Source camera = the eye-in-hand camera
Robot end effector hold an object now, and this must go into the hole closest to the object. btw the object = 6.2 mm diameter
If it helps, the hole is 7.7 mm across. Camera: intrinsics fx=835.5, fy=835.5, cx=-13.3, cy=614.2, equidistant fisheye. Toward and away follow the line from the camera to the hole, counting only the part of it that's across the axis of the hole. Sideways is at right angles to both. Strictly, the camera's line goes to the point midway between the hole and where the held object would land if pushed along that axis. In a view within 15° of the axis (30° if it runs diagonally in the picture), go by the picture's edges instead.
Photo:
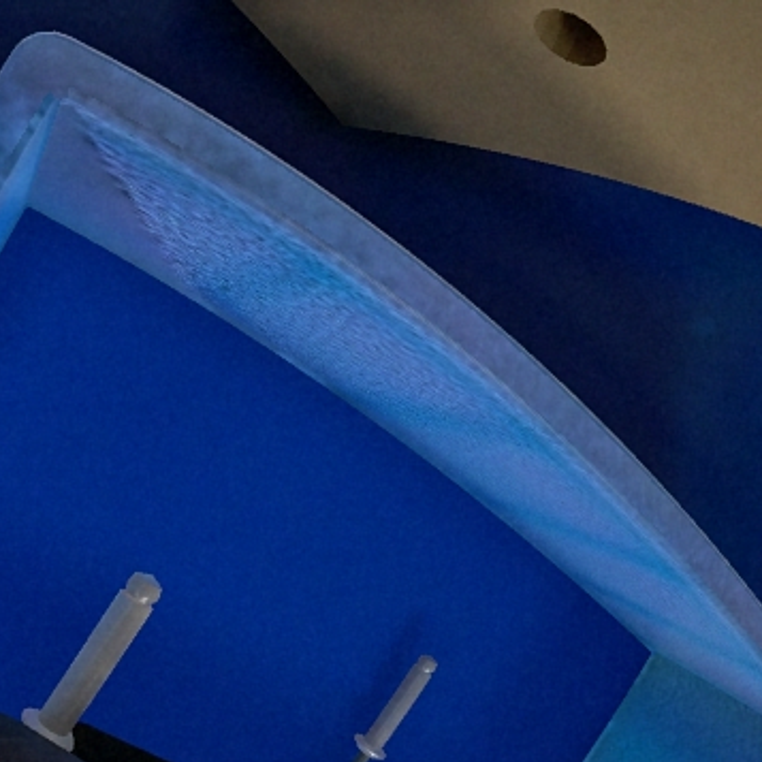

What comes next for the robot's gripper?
Move the object 9.2 mm right and 3.3 mm closer to the camera. Then slide it straight in.

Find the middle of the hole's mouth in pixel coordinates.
(570, 38)

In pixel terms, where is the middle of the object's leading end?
(152, 575)

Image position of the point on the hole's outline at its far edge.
(558, 56)

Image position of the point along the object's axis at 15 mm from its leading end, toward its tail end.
(63, 709)

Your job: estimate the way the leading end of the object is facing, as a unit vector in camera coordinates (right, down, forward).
[0.50, -0.82, -0.28]

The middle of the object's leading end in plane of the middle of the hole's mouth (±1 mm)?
No

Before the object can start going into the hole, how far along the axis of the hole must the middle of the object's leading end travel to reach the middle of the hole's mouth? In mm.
65.9 mm

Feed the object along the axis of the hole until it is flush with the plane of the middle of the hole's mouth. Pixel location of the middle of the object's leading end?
(477, 6)

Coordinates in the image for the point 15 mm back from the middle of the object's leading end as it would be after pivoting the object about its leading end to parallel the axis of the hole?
(65, 710)

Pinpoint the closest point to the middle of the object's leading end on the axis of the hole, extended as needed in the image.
(238, 637)
